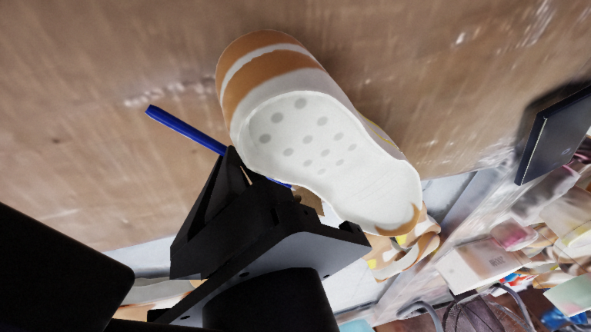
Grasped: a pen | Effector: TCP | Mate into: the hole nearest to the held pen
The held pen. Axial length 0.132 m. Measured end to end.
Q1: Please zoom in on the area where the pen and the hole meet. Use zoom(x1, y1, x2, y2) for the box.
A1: zoom(260, 140, 360, 240)
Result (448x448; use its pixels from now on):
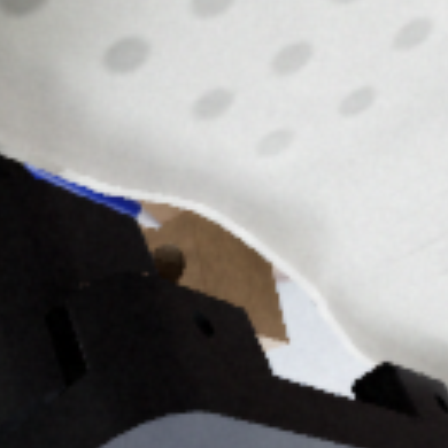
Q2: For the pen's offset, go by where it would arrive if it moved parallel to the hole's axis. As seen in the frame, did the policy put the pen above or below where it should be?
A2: Above
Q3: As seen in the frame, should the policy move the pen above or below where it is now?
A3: Below
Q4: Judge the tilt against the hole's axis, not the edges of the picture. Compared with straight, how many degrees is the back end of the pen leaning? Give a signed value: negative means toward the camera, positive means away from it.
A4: +14°
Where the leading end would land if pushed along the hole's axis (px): (196, 240)
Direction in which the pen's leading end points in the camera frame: [0.67, 0.43, 0.61]
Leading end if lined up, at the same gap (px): (126, 253)
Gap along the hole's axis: 16 mm
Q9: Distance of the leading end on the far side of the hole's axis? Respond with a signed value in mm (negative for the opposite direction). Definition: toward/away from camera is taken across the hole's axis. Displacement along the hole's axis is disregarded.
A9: -6
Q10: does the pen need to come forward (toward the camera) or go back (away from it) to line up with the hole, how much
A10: back, 6 mm
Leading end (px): (158, 225)
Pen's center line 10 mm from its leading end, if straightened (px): (131, 215)
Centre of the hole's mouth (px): (165, 265)
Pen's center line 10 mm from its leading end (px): (125, 207)
